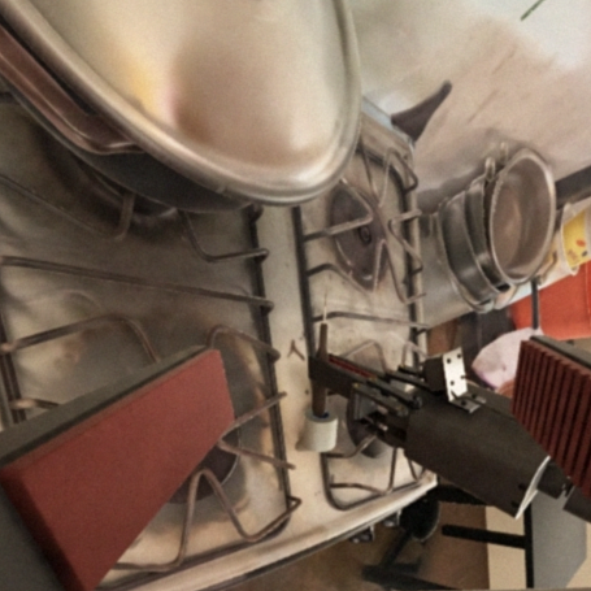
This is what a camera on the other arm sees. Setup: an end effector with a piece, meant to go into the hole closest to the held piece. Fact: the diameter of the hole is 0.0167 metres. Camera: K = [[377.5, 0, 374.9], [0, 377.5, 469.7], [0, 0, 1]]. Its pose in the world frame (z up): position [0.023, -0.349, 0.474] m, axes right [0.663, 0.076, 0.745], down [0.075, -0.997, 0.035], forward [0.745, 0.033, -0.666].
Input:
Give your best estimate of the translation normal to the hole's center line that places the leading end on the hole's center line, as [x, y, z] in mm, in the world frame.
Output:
[2.1, 0.2, 1.6]

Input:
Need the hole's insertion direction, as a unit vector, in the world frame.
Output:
[0.42, -0.77, -0.48]

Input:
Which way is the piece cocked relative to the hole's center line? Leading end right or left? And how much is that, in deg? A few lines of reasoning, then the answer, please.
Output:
Leading end at (318, 414)
50 mm back along its center line: (321, 370)
If it were straight, that would be at (320, 369)
The difference has a component of 0.6 px right
At about 1.03 px/mm, that's 0.6 / 1.03 = 0.6 mm
Its tail end leans asin(0.6 / 50) = 1° that way, so its leading end points left
So: Left, 1°
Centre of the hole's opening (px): (320, 414)
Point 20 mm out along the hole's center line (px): (321, 397)
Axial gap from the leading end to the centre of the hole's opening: 0.3 mm
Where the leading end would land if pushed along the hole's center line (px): (318, 414)
